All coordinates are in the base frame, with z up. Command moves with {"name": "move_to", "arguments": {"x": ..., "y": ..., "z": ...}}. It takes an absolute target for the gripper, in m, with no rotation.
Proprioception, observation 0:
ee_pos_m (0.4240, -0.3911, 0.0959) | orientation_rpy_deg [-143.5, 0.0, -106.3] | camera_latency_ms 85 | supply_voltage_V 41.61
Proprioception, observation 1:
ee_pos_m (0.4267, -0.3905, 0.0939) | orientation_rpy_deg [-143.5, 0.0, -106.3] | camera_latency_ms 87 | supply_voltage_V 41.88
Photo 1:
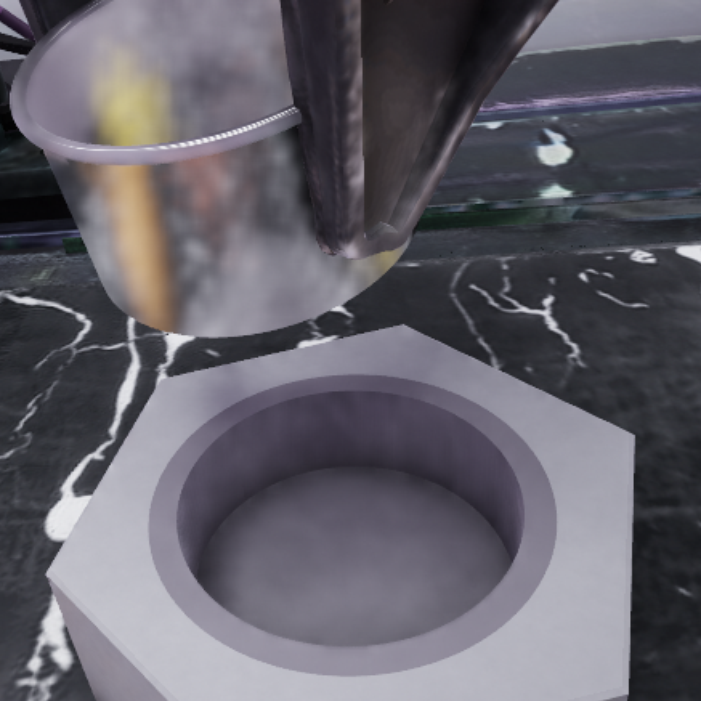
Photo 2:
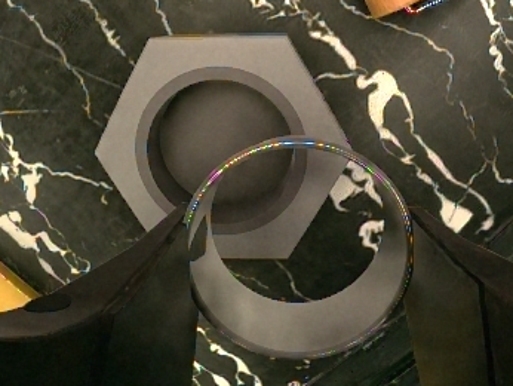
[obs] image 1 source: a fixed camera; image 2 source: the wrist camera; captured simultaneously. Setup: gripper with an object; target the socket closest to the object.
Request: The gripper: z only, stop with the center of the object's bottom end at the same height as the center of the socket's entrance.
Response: {"name": "move_to", "arguments": {"x": 0.4267, "y": -0.3905, "z": 0.0545}}

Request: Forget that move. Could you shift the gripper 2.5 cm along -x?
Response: {"name": "move_to", "arguments": {"x": 0.4017, "y": -0.3905, "z": 0.0939}}
